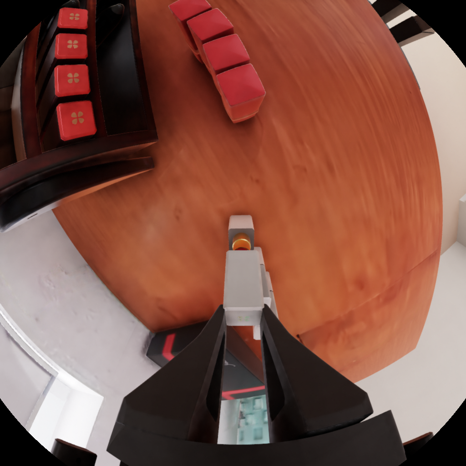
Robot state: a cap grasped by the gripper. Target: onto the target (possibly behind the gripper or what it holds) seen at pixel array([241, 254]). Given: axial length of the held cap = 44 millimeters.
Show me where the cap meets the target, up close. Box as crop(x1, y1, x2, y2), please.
crop(190, 230, 300, 340)
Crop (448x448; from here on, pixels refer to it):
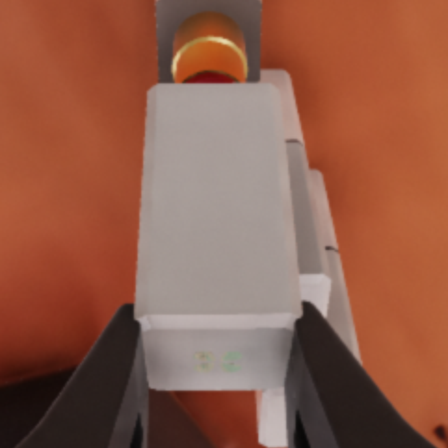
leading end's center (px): (213, 128)
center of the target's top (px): (211, 101)
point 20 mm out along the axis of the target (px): (212, 166)
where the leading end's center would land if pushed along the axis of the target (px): (212, 102)

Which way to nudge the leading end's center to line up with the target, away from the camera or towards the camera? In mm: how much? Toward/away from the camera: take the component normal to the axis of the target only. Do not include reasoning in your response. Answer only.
0.0 mm

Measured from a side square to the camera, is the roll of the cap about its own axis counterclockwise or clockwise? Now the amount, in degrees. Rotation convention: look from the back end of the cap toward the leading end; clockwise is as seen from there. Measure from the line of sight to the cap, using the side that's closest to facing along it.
2 degrees clockwise

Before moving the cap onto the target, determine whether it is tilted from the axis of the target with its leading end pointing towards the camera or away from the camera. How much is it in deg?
14 degrees towards

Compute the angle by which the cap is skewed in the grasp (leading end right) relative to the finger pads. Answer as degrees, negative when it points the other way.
0

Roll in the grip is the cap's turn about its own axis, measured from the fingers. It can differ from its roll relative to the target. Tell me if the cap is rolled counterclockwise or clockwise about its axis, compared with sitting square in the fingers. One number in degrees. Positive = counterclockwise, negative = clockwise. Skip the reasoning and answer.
-1
